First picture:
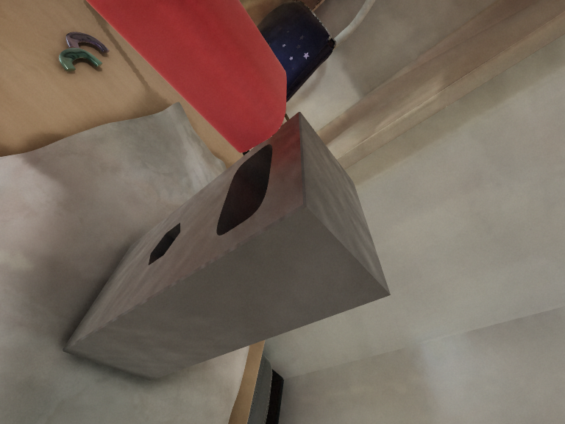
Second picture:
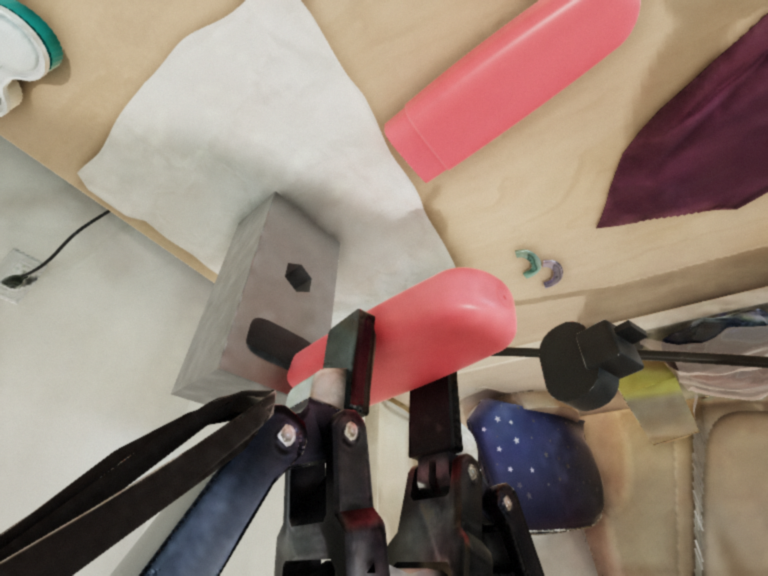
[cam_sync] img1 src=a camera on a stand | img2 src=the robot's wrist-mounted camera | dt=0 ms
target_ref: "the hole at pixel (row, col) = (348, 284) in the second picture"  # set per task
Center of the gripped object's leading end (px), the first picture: [262, 107]
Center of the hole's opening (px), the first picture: [246, 183]
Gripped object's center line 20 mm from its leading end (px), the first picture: [222, 56]
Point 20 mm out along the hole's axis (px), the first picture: [200, 139]
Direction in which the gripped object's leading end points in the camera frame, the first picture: [0.57, 0.51, 0.65]
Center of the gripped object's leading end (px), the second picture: [326, 382]
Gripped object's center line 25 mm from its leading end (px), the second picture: [354, 368]
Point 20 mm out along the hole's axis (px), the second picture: [310, 334]
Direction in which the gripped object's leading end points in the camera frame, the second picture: [-0.63, 0.43, 0.64]
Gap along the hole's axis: 11.7 mm
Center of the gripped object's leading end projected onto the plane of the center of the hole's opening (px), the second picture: [310, 389]
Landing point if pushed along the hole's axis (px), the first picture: [283, 132]
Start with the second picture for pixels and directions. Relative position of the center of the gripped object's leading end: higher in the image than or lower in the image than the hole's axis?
Lower
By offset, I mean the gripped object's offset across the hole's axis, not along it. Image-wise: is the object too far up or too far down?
Too far down
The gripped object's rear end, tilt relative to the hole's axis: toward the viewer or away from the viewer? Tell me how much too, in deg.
12 degrees toward
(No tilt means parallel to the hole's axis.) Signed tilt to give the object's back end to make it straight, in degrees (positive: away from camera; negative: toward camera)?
+12°
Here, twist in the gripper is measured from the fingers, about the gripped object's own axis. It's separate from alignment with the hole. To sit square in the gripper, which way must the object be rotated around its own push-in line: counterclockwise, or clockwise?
It must be rotated counterclockwise, by 4 degrees.
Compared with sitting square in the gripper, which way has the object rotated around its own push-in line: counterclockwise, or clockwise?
It has rotated clockwise, by 4 degrees.
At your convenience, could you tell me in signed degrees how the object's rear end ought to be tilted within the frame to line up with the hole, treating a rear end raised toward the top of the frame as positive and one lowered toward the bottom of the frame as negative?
-4°
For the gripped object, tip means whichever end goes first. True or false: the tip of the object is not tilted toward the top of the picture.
True
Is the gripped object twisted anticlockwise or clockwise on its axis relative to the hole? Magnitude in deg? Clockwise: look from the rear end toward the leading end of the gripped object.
7 degrees clockwise
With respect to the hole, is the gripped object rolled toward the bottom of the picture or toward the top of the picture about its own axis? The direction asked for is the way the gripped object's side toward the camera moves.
Up
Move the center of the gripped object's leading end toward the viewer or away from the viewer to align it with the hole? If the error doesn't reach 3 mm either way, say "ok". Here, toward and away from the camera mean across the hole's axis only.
Toward
